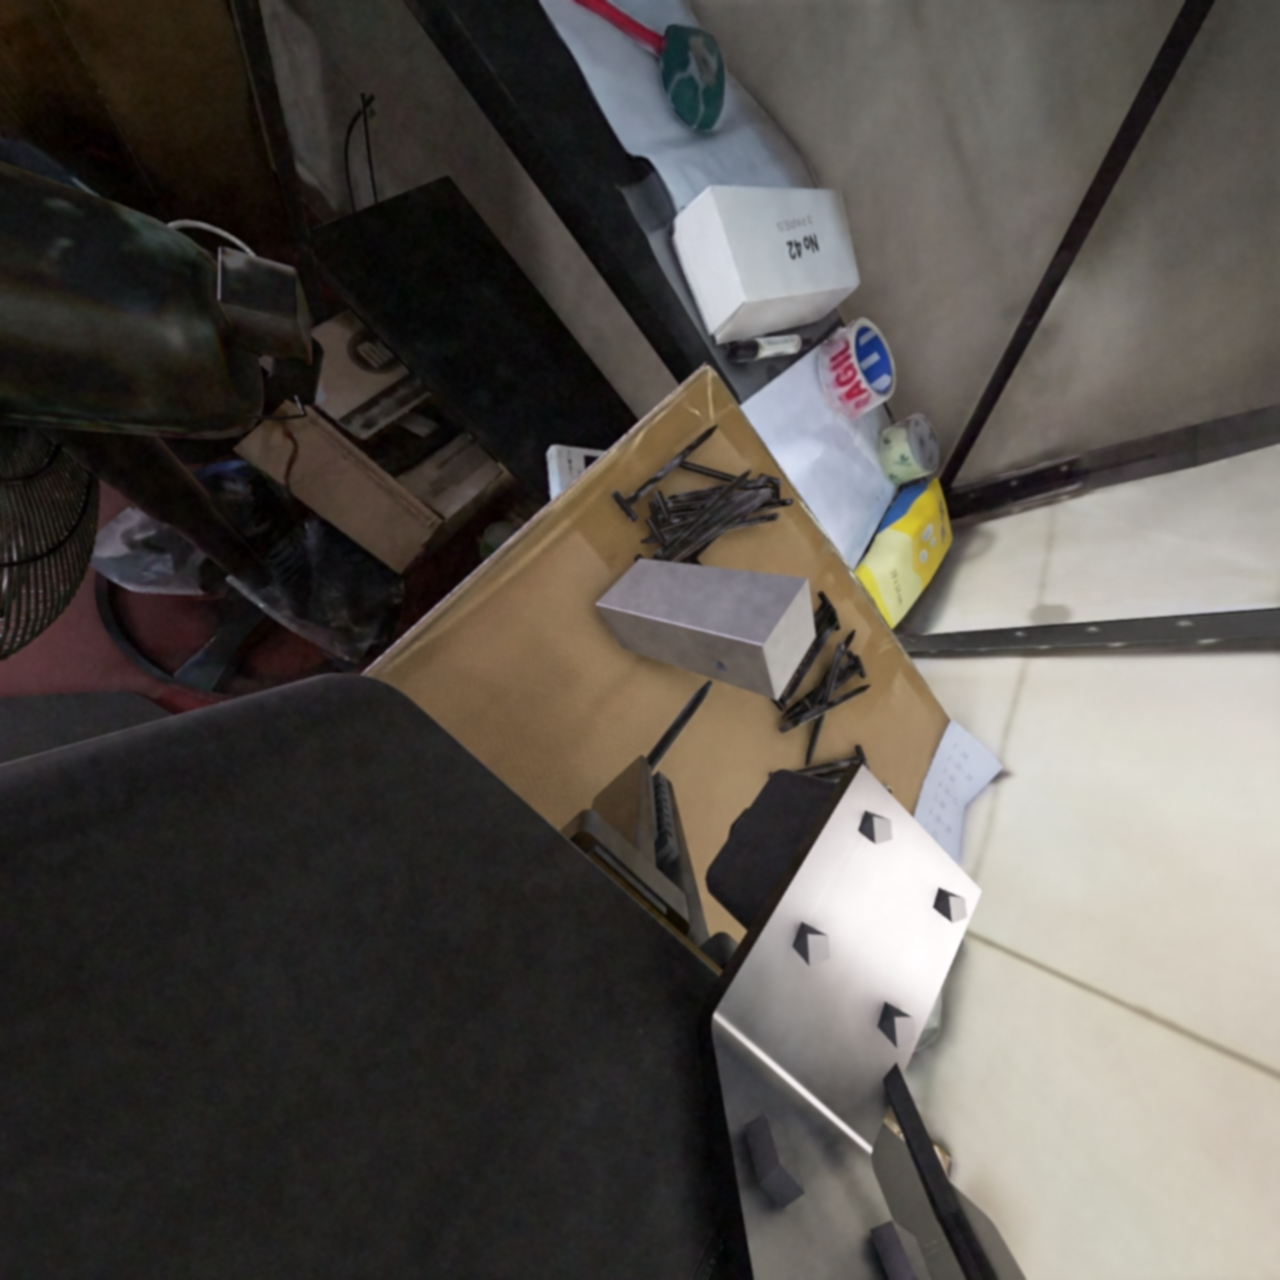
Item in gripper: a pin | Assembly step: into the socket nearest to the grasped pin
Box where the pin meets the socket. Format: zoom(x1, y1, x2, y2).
zoom(660, 650, 760, 750)
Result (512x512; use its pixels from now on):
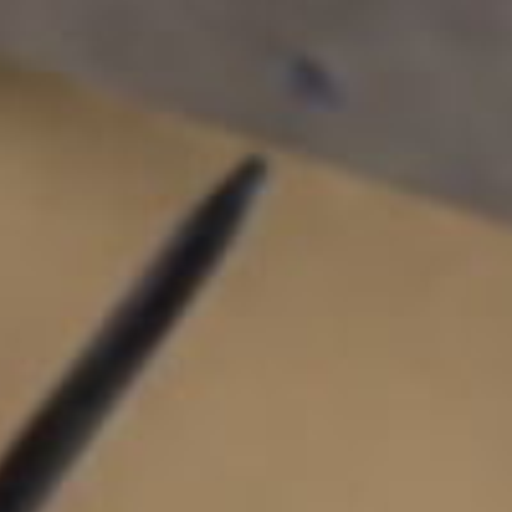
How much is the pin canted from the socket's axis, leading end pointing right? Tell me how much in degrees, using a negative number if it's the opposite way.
1
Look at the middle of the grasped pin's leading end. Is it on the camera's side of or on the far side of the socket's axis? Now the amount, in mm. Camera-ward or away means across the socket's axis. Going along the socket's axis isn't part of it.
Far side, 4.3 mm
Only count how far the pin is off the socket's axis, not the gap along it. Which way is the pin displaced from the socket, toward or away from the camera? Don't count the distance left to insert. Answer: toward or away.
away
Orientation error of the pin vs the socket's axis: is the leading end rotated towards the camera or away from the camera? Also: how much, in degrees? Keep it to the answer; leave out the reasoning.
Away, 1 degree
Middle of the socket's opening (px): (304, 80)
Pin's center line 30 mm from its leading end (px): (48, 446)
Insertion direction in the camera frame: [0.59, -0.69, 0.41]
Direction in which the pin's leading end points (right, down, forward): [0.61, -0.67, 0.43]
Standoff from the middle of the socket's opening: 5.9 mm
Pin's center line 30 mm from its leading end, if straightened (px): (53, 454)
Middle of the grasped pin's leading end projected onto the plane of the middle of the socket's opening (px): (298, 106)
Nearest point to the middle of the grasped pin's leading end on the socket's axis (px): (266, 134)
